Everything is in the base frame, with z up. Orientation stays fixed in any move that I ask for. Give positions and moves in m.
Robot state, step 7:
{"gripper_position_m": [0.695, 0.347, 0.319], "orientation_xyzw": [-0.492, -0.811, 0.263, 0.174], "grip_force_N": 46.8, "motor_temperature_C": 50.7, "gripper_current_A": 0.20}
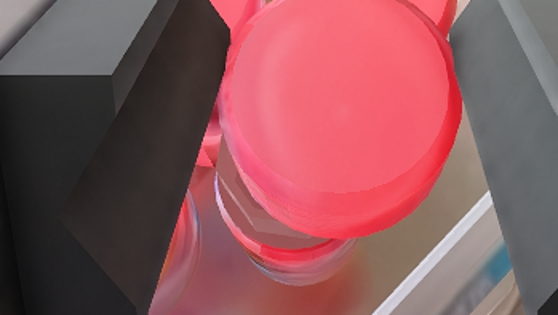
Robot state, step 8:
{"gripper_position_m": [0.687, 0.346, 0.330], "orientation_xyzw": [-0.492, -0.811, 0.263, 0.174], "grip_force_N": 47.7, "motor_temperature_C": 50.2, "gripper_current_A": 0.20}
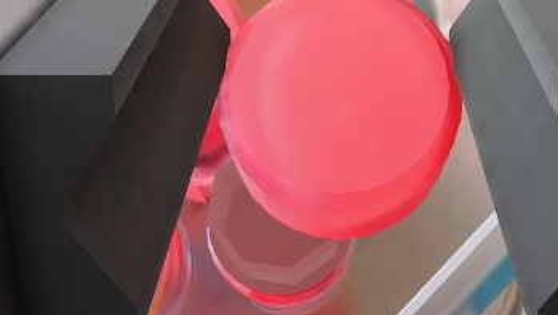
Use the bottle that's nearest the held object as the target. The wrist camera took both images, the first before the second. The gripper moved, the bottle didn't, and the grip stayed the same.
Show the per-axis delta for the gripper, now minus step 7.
[-0.008, -0.001, 0.011]
